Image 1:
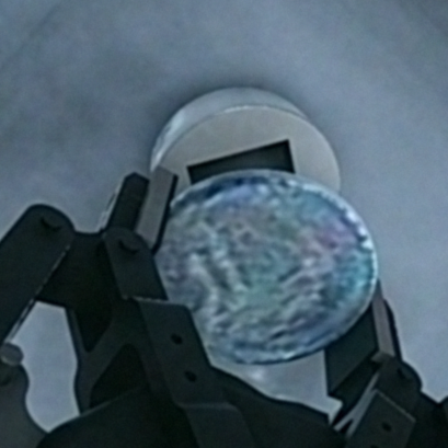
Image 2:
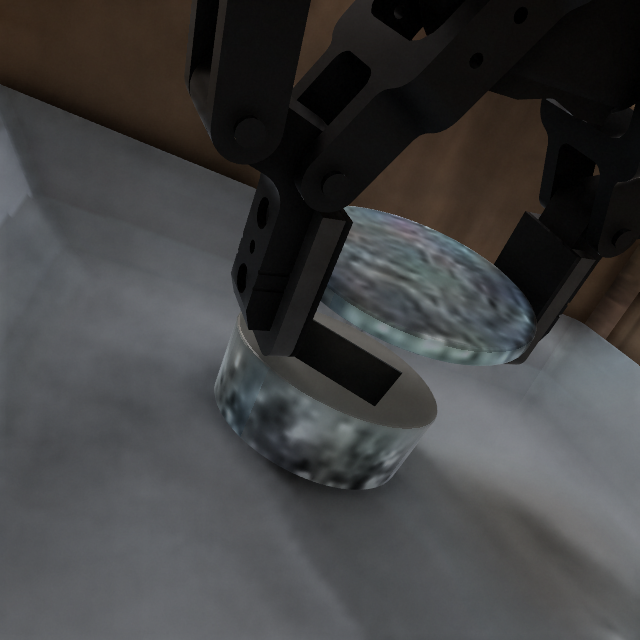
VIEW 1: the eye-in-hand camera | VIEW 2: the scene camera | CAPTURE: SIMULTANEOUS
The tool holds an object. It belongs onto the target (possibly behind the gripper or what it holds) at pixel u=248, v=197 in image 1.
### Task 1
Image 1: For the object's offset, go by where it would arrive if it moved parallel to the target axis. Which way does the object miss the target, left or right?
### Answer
left

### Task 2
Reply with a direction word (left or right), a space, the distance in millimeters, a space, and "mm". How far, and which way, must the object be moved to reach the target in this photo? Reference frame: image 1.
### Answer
right 5.2 mm

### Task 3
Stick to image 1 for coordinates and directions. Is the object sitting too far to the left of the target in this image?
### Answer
Yes

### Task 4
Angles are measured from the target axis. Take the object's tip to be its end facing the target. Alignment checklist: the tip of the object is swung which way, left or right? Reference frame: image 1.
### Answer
right

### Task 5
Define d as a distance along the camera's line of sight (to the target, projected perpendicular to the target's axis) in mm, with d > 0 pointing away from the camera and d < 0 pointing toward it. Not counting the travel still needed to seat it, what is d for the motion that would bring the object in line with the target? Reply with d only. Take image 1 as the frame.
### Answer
-6.7

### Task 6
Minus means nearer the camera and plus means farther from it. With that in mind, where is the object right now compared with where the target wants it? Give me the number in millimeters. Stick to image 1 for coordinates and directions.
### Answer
+6.7 mm

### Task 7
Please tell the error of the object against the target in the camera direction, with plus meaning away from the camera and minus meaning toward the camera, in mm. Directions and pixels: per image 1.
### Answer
+6.7 mm
